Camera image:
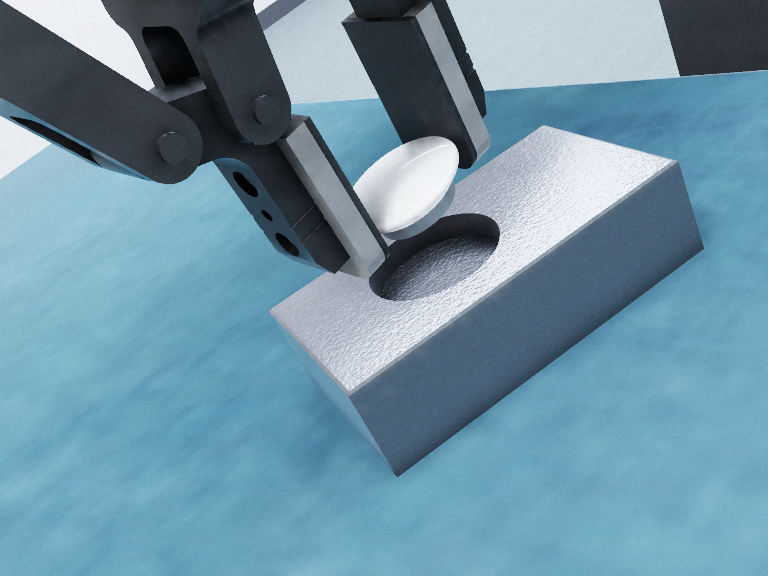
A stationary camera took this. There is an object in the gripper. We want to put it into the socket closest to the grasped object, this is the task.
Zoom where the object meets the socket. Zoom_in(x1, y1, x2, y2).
zoom_in(290, 100, 590, 400)
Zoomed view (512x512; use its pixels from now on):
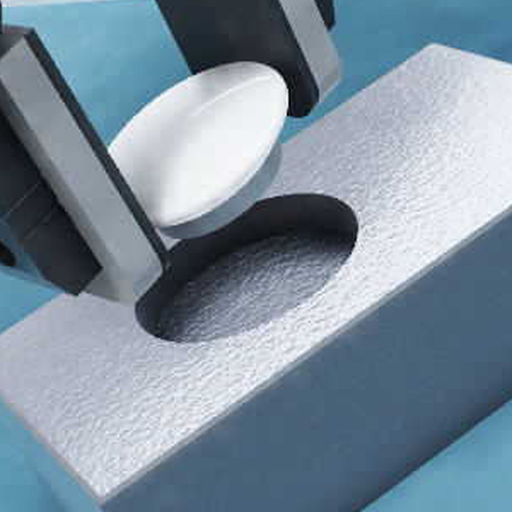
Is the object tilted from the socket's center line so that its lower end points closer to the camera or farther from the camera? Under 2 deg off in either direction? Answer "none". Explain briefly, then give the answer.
Lower end at [217, 183]
10 mm back along its center line: [175, 128]
If it were straight, that would be at [185, 118]
The difference has a component of 2.8 px closer to the camera
At about 3.14 px/mm, that's 2.8 / 3.14 = 0.9 mm
Its tail end leans asin(0.9 / 10) = 5° that way, so its lower end points farther from the camera
So: Farther
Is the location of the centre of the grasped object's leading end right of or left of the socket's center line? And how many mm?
1.5 mm right
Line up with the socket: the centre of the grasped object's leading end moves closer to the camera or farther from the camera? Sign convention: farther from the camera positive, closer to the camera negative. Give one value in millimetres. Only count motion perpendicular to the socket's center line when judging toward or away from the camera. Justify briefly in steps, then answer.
Lower end at [217, 183], socket at [244, 264]
Gap along the axis ≈ 15.4 mm
Pushed straight in, it lands at [262, 277]
Its miss has a component of 19.7 px closer to the camera
Scale that way ≈ 3.61 px/mm
Offset = 19.7 / 3.61 = 5.5 mm
So: 5.5
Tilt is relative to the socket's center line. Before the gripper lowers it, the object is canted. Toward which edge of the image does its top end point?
Left
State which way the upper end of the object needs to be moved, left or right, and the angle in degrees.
Right, 10 degrees
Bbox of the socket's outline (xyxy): [134, 193, 358, 342]
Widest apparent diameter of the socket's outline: 242 px
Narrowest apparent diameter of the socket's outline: 117 px
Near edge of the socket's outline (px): [270, 320]
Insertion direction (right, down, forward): [0.41, 0.77, 0.49]
